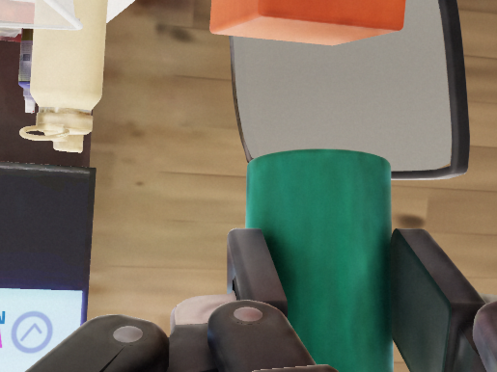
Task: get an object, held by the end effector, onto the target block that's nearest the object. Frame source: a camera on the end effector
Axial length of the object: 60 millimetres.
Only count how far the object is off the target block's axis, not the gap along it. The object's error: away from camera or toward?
Away from the camera.

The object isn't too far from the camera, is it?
Yes, it is.

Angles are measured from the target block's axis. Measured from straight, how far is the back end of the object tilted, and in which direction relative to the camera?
12.4°, toward the camera

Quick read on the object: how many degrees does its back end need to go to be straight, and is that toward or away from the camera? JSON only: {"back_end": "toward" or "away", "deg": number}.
{"back_end": "away", "deg": 12.4}

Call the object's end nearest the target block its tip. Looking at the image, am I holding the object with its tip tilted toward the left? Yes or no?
Yes

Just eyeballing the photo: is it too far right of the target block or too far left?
It's too far right.
